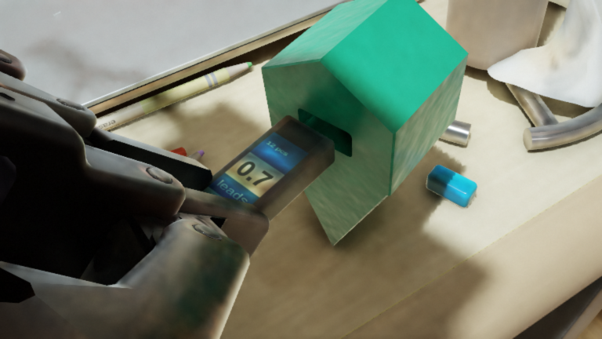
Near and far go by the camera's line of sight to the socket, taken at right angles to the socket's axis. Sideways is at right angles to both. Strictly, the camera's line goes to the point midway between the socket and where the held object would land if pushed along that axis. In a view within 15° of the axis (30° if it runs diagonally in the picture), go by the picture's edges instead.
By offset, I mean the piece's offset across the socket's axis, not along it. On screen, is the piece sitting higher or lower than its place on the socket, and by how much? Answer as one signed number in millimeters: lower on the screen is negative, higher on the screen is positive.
+1.7 mm

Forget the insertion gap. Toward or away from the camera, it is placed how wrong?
Too far away from the camera

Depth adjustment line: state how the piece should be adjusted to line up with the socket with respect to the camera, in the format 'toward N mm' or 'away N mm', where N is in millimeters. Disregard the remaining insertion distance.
toward 2.4 mm

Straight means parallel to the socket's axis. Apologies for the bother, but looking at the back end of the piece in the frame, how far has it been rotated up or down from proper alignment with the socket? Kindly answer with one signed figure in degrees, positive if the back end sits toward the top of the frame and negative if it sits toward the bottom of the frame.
+2.6°
